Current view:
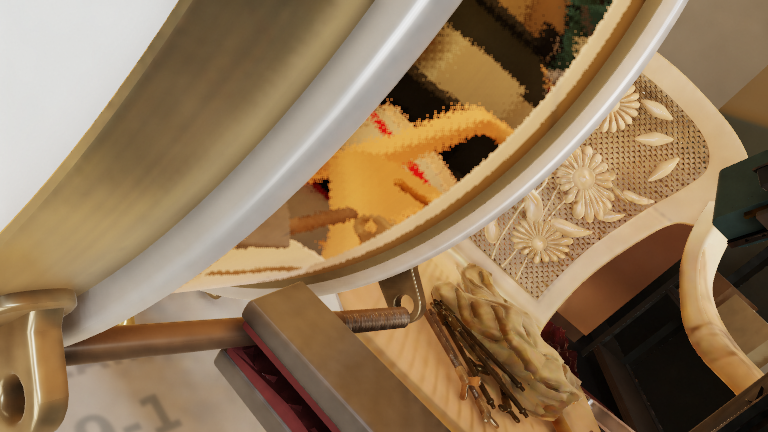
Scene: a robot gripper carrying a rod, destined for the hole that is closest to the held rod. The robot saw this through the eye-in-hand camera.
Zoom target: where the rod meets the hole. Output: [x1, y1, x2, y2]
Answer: [320, 240, 470, 390]
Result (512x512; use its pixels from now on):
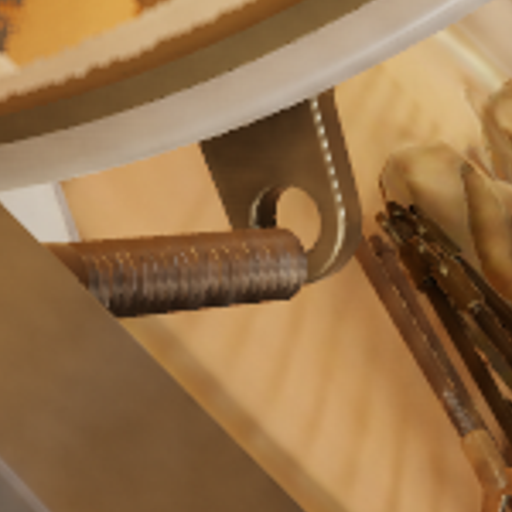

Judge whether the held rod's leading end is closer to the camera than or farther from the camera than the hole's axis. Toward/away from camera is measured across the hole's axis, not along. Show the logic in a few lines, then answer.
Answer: Leading end at (286, 263), hole at (286, 222)
Gap along the axis ≈ 12.0 mm
Pushed straight in, it lands at (345, 246)
Its miss has a component of 51.0 px closer to the camera
Scale that way ≈ 9.4 px/mm
Offset = 51.0 / 9.4 = 5.4 mm
Answer: Closer

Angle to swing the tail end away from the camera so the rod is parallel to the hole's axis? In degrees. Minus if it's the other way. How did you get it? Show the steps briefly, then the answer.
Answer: Leading end at (286, 263)
10 mm back along its center line: (205, 270)
If it were straight, that would be at (230, 278)
The difference has a component of 23.6 px farther from the camera
At about 10.32 px/mm, that's 23.6 / 10.32 = 2.3 mm
Its tail end leans asin(2.3 / 10) = 13° that way, so its leading end points closer to the camera
Answer: -13

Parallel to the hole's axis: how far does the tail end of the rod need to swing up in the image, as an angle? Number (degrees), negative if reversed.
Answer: -6
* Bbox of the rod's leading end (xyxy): [259, 226, 313, 299]
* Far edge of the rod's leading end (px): (260, 270)
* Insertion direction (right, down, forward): [0.50, 0.04, 0.87]
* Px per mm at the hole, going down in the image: 10.7
